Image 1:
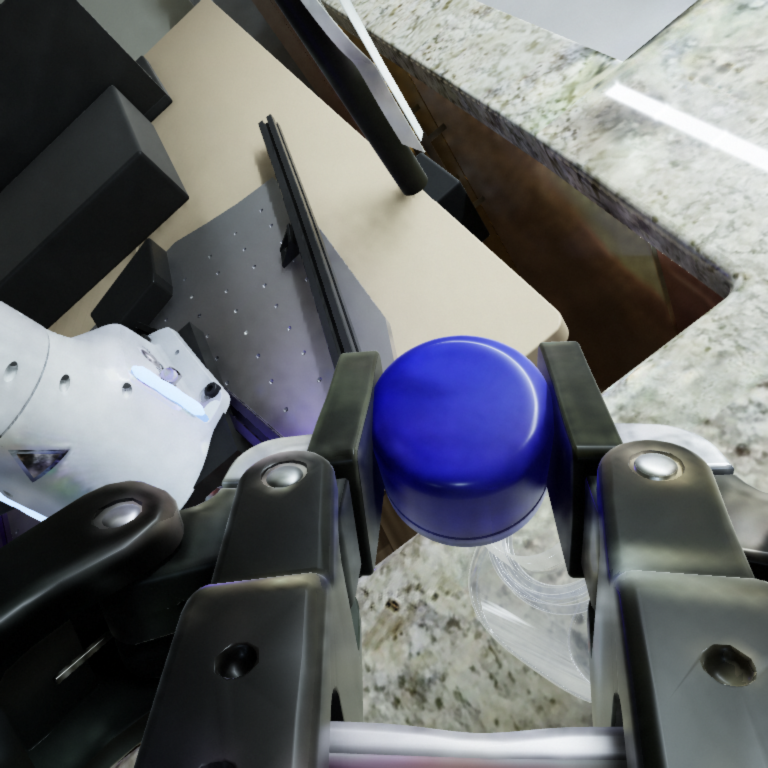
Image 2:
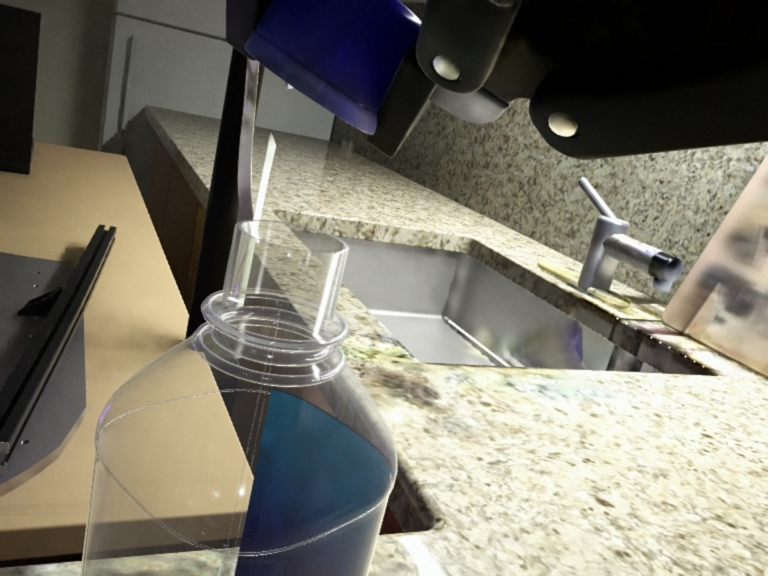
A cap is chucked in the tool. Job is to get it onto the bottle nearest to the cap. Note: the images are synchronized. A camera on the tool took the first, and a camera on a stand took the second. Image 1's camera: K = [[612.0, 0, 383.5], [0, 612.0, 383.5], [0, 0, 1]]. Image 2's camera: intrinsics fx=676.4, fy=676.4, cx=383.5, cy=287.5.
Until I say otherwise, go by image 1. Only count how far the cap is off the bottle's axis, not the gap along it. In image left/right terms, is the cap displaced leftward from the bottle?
Yes
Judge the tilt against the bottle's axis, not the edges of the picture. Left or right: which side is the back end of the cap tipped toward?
Right
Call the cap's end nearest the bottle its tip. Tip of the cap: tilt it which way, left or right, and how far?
21° to the right
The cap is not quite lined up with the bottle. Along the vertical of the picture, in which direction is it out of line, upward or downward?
Downward
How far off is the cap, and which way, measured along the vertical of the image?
2.3 mm toward the bottom
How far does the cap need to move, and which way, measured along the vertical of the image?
2.3 mm toward the top
